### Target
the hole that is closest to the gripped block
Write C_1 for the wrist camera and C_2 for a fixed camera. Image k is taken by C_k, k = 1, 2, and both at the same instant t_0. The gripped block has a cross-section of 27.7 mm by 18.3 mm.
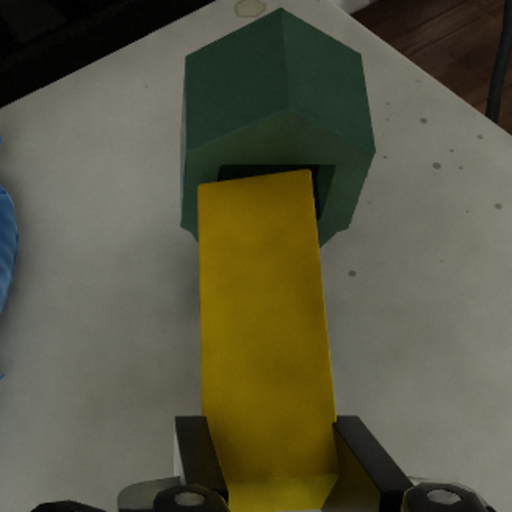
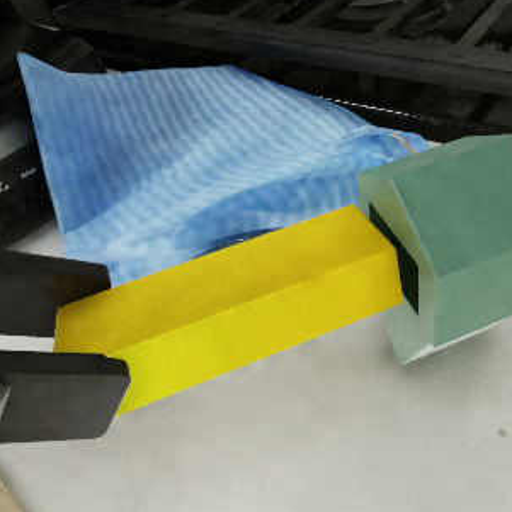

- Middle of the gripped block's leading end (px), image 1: (255, 201)
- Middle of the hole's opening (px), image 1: (271, 193)
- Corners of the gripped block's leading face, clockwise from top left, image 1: (196, 182), (310, 166), (310, 218), (204, 232)
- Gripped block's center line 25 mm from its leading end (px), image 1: (259, 278)
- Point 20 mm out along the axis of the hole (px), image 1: (276, 253)
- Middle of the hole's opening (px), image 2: (392, 257)
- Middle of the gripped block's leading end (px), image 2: (378, 251)
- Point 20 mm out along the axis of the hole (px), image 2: (324, 282)
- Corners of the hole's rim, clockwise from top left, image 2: (368, 199), (418, 265), (418, 316), (372, 250)
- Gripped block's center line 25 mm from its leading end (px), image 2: (293, 282)
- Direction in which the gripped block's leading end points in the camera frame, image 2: [0.92, -0.34, 0.20]
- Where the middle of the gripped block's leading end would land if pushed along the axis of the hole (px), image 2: (385, 248)
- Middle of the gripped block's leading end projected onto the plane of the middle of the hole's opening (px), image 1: (254, 194)

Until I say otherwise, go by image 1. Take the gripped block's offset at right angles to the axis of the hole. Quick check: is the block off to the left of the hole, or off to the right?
It's off to the left.

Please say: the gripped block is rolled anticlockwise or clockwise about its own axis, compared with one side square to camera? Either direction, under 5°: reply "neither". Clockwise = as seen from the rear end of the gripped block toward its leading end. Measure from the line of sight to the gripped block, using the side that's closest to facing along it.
neither

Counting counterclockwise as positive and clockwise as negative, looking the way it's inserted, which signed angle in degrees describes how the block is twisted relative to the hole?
11°

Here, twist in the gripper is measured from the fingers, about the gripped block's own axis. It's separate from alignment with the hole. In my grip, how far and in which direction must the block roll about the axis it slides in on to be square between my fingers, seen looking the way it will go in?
11° clockwise

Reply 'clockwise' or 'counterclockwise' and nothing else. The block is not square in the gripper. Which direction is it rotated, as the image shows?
counterclockwise

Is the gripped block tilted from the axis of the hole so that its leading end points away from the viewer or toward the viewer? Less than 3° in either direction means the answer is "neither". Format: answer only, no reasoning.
neither
